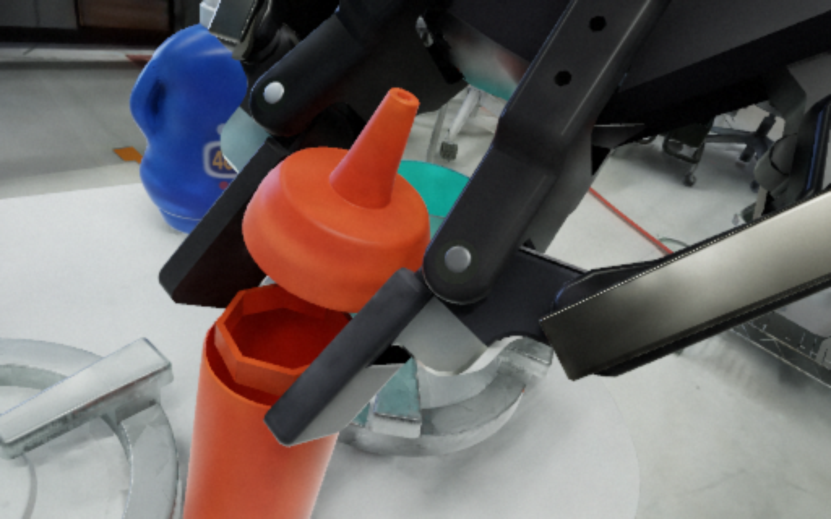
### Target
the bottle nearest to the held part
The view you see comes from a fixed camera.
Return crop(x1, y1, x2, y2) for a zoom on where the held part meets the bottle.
crop(40, 0, 530, 490)
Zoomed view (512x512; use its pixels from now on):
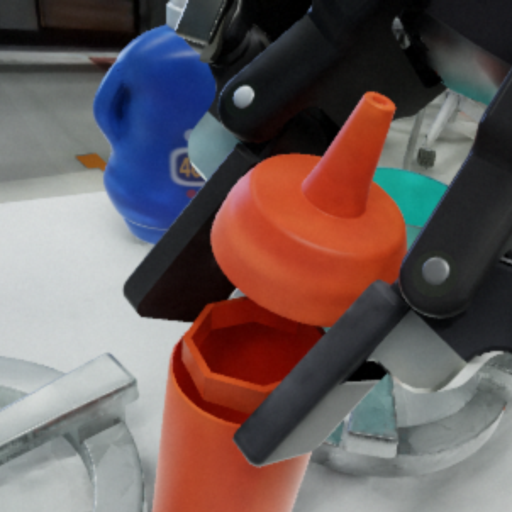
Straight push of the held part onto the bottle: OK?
No. Tilt the held part's top 8.3° left and 6.9° farther from the camera, pivoting on its lower end. Shift the held part 7.0 mm left. Then slide it straight on.
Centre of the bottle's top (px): [259, 337]
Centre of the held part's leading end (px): [309, 254]
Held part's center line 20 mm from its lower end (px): [344, 164]
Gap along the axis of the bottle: 22.4 mm
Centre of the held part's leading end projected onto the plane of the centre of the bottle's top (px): [293, 344]
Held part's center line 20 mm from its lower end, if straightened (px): [327, 153]
